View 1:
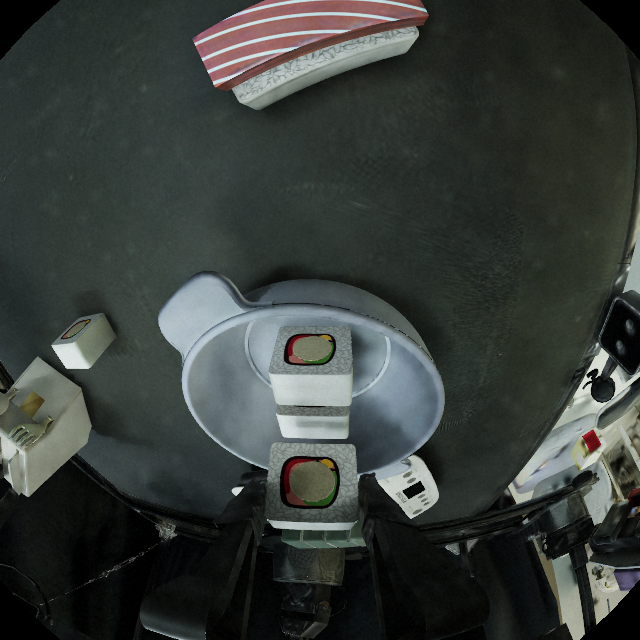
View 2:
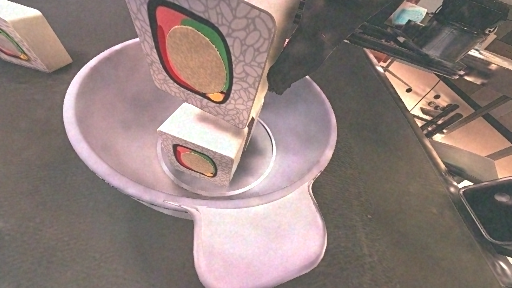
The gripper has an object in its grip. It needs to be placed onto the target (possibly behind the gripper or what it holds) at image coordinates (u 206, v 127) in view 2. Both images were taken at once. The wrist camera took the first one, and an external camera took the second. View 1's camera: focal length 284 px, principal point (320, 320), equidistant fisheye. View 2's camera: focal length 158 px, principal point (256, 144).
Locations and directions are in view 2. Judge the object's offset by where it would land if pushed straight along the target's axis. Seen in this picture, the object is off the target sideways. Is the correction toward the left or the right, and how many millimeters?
Toward the left, 7.4 mm

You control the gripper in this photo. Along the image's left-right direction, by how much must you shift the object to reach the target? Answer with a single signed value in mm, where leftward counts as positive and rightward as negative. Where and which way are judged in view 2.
+7.4 mm

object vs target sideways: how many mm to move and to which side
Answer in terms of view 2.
7.4 mm, left

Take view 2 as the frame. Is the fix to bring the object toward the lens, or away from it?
Toward the lens, 13.9 mm.

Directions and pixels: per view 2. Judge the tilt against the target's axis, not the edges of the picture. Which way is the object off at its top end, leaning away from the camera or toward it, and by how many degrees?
Toward the camera, 6°
